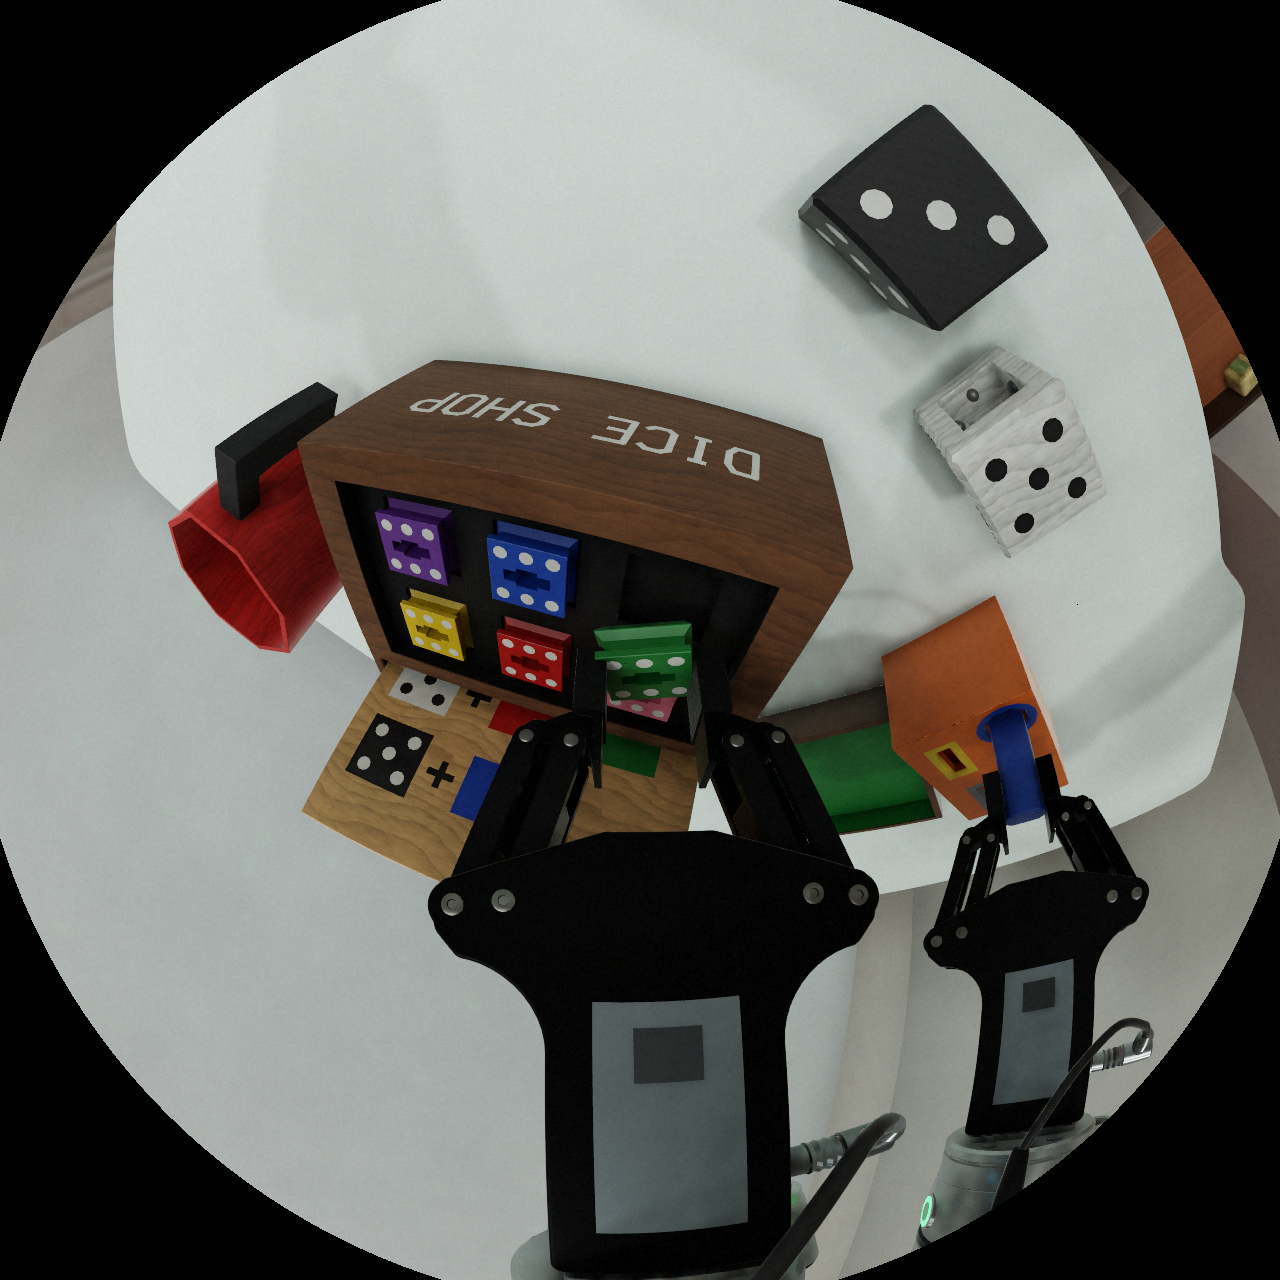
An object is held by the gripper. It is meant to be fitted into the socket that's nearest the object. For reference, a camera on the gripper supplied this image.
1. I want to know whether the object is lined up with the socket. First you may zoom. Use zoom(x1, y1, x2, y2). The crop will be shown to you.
zoom(580, 530, 780, 730)
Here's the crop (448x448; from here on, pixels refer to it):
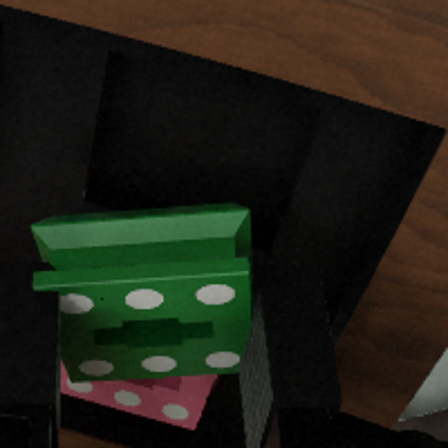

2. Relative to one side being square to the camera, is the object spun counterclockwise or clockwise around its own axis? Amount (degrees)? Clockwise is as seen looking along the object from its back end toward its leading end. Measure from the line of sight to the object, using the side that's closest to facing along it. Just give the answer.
6° counterclockwise

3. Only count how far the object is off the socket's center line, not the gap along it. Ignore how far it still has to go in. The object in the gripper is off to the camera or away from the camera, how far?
Away from the camera, 7 mm.

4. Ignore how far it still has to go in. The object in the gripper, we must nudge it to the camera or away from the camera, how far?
To the camera, 7 mm.

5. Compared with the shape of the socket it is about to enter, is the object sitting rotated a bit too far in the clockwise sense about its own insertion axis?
No

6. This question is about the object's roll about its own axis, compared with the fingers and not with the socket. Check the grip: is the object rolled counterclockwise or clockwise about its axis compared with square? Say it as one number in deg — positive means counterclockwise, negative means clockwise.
+10

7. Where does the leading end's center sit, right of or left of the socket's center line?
Left

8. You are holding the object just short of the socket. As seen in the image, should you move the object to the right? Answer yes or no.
Yes

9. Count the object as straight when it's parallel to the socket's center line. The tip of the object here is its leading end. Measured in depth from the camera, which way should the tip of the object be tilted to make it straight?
Away from the camera

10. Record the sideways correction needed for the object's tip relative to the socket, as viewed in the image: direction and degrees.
Right, 14°

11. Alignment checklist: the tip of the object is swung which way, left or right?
left
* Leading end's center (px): (151,259)
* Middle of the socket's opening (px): (195,158)
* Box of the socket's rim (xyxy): [81, 49, 326, 253]
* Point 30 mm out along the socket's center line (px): (146,334)
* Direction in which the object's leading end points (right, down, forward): [0.00, -0.83, 0.56]
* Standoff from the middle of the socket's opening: 13 mm
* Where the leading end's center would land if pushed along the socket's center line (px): (171,187)
